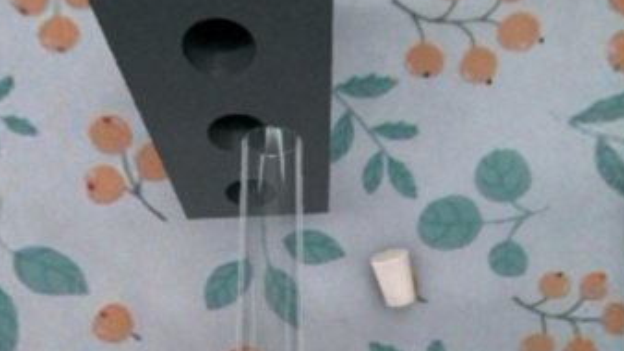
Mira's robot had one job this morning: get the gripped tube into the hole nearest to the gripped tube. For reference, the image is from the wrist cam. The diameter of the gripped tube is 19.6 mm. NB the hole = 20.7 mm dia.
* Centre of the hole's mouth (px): [237, 134]
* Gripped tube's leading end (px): [271, 141]
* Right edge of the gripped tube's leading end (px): [301, 142]
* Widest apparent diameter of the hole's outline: 61 px
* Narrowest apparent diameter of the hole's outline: 39 px
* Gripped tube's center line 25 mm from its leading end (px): [271, 211]
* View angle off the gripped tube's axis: 61°
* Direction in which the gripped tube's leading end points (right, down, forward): [0.01, -0.95, 0.31]
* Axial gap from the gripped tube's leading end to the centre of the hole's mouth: 4 mm
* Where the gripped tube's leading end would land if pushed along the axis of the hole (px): [271, 131]
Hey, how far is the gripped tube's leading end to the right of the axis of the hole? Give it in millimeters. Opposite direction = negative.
11
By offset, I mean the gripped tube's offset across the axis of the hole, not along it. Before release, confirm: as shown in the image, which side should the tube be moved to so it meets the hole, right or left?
Left
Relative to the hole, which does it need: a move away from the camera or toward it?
away
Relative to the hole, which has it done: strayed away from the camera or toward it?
toward
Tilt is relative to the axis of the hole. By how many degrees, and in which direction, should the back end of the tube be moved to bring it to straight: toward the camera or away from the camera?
9°, toward the camera
